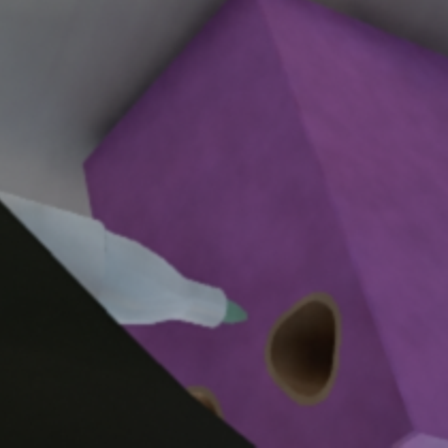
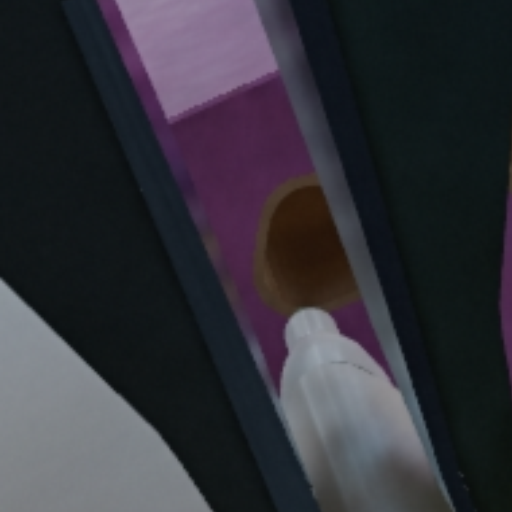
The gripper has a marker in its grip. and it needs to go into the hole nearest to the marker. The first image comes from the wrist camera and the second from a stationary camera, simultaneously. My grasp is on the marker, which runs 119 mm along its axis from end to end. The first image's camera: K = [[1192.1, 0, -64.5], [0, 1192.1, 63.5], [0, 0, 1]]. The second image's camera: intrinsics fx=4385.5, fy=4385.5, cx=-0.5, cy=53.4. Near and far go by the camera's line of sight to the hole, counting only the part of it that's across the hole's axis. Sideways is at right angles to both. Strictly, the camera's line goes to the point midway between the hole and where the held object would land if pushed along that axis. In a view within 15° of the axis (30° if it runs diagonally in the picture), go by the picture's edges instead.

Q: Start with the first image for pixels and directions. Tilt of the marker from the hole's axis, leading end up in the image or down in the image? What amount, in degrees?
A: 0 degrees

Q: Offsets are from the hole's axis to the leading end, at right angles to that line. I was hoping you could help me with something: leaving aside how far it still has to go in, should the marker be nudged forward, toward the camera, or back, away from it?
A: back

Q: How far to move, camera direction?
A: 3.7 mm away from the camera.

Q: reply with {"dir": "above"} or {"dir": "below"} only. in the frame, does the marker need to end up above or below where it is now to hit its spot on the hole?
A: {"dir": "below"}

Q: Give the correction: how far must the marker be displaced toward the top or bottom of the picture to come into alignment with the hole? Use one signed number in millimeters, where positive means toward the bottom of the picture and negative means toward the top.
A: +1.9 mm
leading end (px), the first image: (245, 316)
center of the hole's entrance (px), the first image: (304, 348)
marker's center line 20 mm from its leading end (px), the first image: (117, 281)
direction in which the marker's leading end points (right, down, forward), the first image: [0.89, 0.30, 0.35]
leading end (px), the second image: (302, 311)
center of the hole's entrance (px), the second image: (323, 247)
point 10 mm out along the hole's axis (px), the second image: (339, 288)
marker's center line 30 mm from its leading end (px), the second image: (353, 445)
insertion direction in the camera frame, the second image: [-0.09, -0.35, 0.93]
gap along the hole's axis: 13.7 mm
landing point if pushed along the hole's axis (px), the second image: (282, 255)
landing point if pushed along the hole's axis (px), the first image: (325, 339)
